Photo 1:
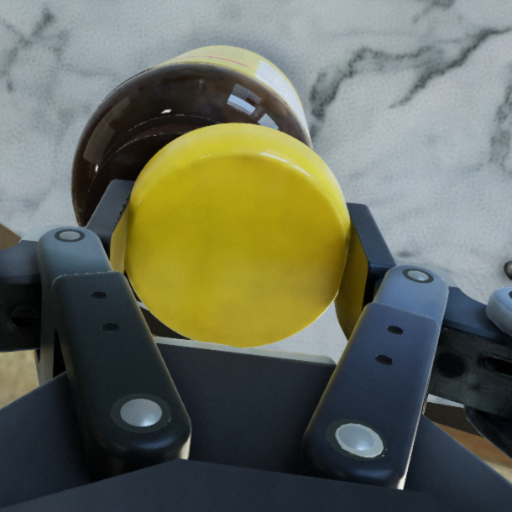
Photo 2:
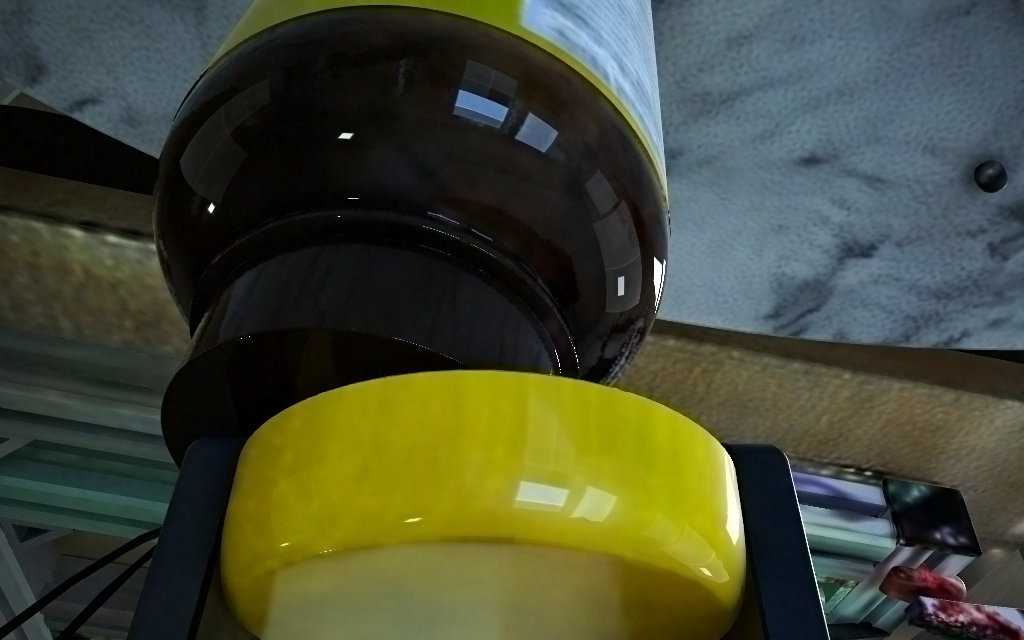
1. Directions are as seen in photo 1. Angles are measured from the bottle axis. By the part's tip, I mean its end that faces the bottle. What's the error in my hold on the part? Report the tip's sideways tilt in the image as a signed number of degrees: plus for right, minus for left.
-6°
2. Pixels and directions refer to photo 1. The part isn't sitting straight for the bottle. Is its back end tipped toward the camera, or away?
Away
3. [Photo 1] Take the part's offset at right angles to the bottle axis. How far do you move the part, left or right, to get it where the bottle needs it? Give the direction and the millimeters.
16 mm left
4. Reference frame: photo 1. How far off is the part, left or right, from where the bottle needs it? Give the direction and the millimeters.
16 mm right
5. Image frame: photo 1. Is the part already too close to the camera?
Yes
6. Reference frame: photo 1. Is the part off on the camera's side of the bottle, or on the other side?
the camera's side
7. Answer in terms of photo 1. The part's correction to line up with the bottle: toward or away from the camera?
Away
